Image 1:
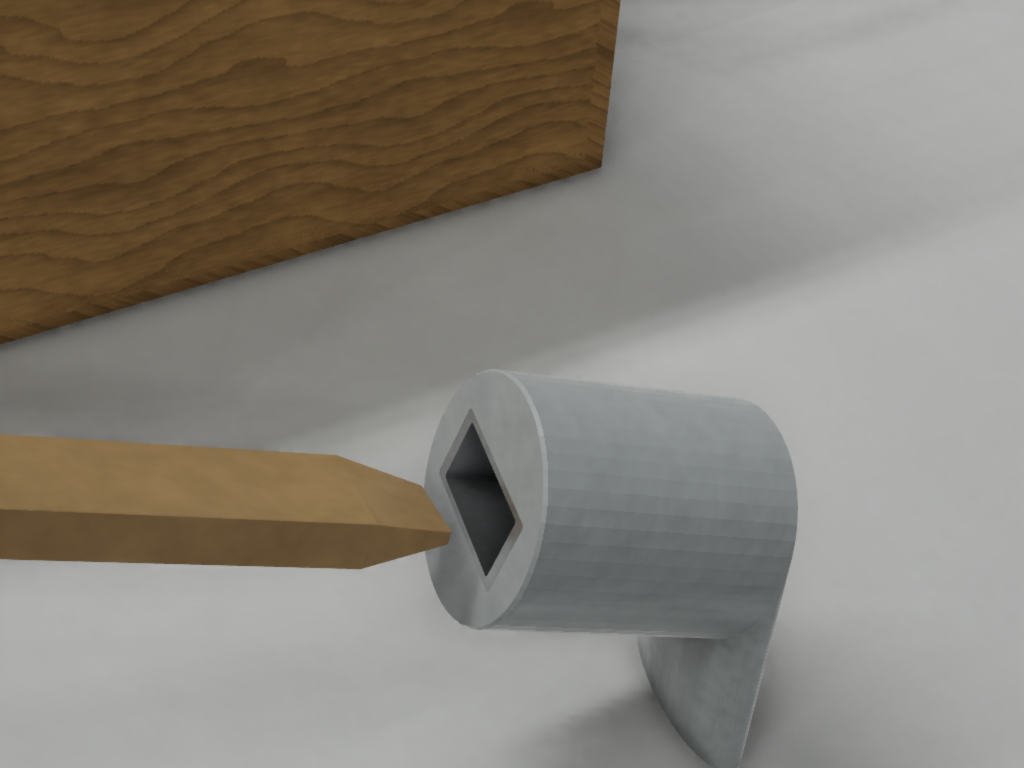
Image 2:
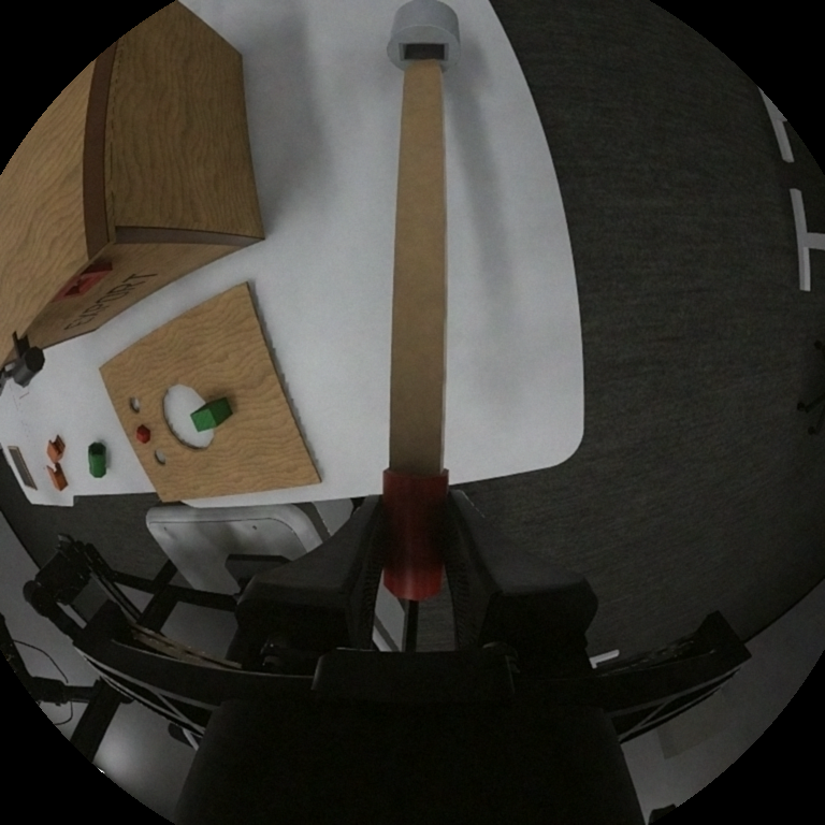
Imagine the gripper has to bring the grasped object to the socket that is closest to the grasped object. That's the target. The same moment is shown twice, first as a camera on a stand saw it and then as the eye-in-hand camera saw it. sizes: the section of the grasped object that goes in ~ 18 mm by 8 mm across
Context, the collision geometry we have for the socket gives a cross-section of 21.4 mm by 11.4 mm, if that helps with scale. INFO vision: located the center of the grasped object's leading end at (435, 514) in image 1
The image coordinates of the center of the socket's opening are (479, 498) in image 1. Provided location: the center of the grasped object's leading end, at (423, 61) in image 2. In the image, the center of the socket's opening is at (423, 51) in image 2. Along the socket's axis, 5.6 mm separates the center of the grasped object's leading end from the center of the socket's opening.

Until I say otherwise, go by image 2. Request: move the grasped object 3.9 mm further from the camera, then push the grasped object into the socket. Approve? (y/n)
No. That move goes the wrong way. Twist the grasped object 11° clockwise, as seen from its back end. Shift the grasped object 3.9 mm nearer to the camera. Then guide it straight in.
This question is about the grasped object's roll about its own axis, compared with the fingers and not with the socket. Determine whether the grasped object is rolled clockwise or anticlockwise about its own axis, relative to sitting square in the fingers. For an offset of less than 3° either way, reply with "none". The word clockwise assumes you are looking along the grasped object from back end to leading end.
Anticlockwise
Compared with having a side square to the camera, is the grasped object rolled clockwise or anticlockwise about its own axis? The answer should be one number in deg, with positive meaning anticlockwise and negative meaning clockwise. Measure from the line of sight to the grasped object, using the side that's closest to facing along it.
13
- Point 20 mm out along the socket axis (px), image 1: (354, 488)
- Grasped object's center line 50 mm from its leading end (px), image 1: (100, 499)
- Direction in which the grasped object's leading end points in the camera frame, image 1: [0.87, 0.08, 0.49]
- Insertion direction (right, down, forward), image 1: [0.87, 0.10, 0.48]
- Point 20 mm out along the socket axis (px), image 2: (422, 68)
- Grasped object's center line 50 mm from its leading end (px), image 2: (423, 114)
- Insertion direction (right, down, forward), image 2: [0.05, -1.00, -0.06]
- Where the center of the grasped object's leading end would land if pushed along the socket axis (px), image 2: (424, 56)
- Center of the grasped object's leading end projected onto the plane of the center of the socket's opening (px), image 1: (469, 517)
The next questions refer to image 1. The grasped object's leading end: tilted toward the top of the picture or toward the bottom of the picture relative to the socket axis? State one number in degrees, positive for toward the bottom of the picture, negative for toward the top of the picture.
-1
